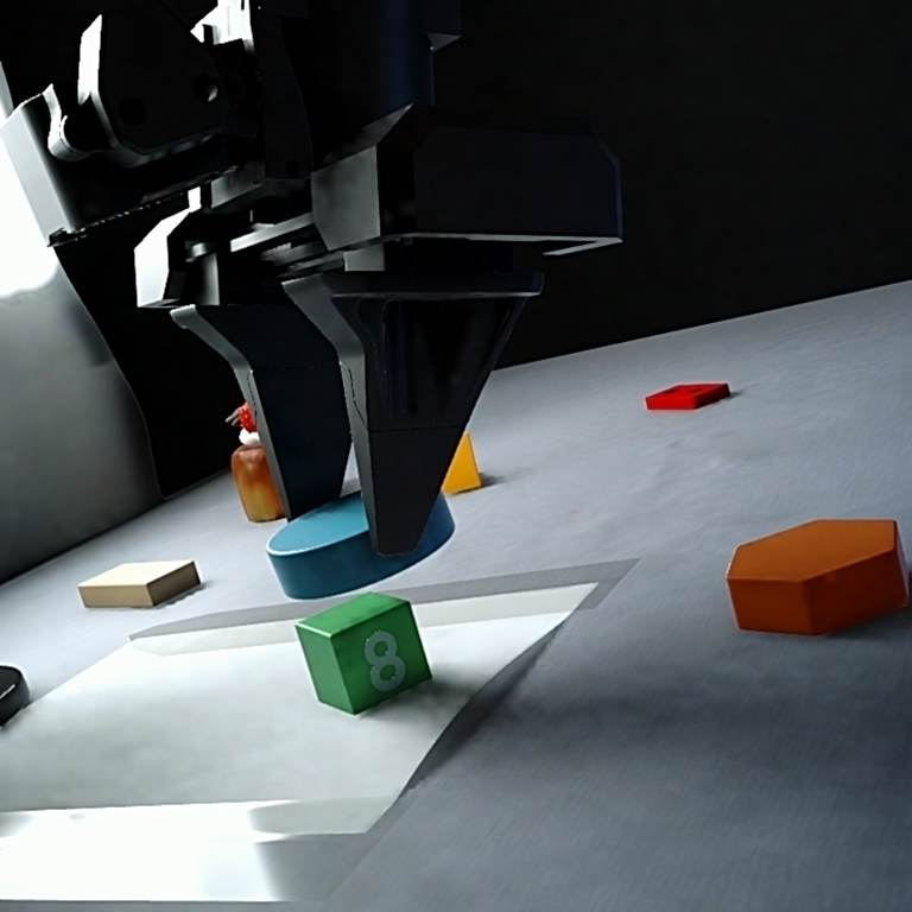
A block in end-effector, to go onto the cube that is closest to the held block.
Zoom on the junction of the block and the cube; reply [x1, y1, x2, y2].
[220, 450, 520, 750]
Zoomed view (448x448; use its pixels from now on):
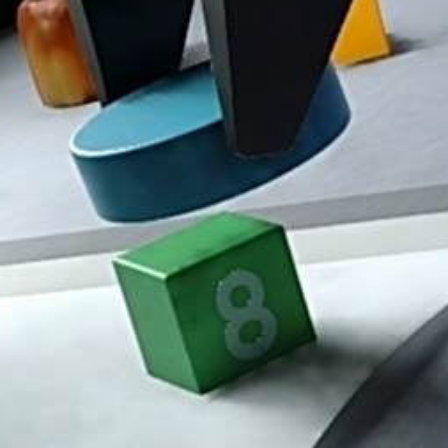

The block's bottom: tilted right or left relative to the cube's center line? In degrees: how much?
4° right

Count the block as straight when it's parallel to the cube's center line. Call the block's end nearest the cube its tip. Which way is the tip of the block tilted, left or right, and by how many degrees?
Right, 4 degrees

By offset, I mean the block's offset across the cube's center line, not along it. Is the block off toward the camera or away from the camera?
toward the camera

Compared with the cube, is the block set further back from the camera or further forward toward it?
Further forward

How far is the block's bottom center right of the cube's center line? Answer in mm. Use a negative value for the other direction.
+9.7

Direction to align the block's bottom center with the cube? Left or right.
Left

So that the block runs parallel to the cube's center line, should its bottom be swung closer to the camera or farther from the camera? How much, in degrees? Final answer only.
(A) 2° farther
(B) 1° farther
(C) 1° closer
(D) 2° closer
D

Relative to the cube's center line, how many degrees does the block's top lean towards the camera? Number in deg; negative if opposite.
+2
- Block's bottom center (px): x=224, y=162
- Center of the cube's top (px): x=195, y=241
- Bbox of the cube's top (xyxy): [107, 207, 286, 278]
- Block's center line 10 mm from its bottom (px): x=205, y=114

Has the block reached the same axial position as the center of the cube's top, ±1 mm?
No
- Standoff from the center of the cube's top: 16.6 mm
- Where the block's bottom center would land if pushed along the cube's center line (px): x=249, y=244
